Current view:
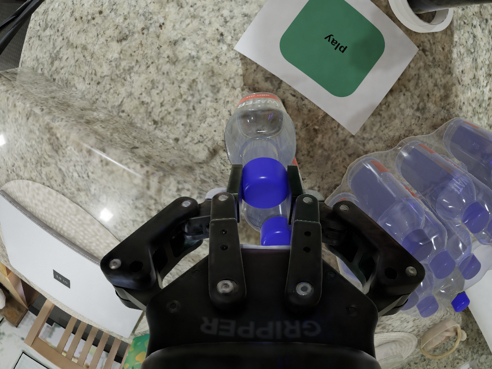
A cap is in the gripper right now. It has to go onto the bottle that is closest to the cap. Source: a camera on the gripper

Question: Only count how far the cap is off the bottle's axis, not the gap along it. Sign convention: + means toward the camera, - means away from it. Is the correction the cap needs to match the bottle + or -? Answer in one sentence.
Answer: The correction is +.
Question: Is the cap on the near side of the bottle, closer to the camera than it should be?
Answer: No
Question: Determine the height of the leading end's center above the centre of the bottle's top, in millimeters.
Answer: 6.5 mm
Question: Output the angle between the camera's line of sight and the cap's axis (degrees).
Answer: 41°
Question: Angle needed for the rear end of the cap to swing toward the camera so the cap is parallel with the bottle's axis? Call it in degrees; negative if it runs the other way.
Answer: 16
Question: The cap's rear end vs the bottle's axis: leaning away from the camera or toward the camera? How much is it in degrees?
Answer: away, 16°
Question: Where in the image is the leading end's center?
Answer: (264, 175)
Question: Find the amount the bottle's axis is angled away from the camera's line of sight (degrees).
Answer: 23°
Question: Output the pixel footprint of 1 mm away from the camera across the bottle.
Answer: 1.3
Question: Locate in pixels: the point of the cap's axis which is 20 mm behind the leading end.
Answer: (264, 196)
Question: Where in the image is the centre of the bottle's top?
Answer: (260, 163)
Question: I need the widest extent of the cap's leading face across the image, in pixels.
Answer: 45 px
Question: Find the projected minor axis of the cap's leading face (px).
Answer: 34 px
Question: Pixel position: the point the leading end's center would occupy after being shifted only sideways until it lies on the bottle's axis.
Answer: (260, 167)
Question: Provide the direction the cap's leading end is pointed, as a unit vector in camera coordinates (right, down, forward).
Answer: [0.05, -0.69, 0.73]
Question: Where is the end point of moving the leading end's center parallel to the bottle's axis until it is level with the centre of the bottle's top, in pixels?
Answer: (263, 171)
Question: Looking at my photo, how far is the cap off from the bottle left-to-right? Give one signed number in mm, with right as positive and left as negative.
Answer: +2.6 mm
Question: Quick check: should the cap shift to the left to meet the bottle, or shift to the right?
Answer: It should shift to the left.
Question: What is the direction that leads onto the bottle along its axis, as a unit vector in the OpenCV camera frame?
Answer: [0.06, -0.47, 0.88]
